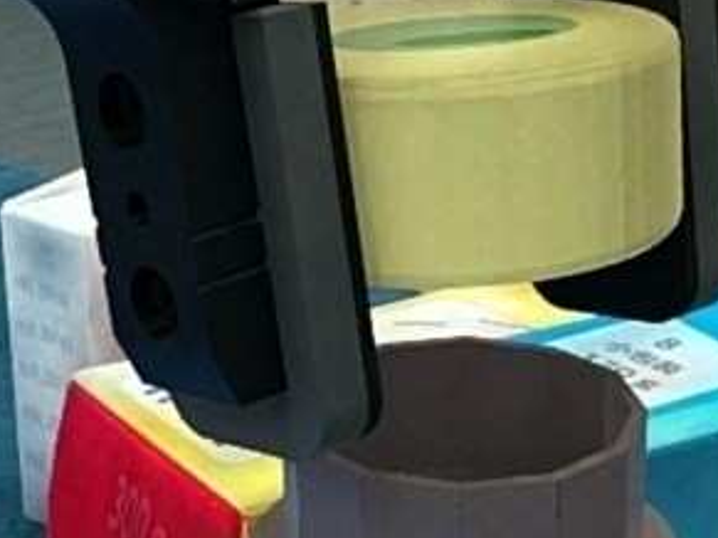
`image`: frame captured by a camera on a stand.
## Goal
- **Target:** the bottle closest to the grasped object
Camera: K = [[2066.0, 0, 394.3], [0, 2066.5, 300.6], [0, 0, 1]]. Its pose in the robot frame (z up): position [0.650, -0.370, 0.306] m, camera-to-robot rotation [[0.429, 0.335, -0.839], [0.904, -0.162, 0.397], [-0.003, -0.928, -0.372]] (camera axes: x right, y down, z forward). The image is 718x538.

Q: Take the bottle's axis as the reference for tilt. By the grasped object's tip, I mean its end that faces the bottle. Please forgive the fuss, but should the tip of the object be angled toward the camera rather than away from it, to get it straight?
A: No
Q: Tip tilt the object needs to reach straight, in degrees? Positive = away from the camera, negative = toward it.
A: +3.8°
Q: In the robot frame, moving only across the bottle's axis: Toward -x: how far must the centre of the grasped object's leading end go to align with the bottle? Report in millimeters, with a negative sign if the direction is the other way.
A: -0.6
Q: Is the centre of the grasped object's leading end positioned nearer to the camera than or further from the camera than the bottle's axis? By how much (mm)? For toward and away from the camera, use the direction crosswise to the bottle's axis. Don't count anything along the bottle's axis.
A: 0.6 mm further
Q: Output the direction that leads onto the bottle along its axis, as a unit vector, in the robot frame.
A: [0.00, 0.00, -1.00]
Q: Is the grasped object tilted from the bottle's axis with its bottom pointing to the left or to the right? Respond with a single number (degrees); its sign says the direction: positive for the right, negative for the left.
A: +3.3
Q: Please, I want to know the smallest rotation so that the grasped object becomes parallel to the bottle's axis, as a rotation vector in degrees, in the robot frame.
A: [-1, 5, 0]
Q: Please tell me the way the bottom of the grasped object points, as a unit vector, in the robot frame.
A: [0.08, 0.02, -1.00]
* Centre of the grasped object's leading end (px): (461, 226)
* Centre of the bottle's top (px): (462, 406)
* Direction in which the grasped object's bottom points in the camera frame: [0.06, 0.95, 0.31]
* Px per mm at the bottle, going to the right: 10.6
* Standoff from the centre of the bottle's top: 17.8 mm
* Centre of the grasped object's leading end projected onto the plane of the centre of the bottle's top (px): (459, 404)
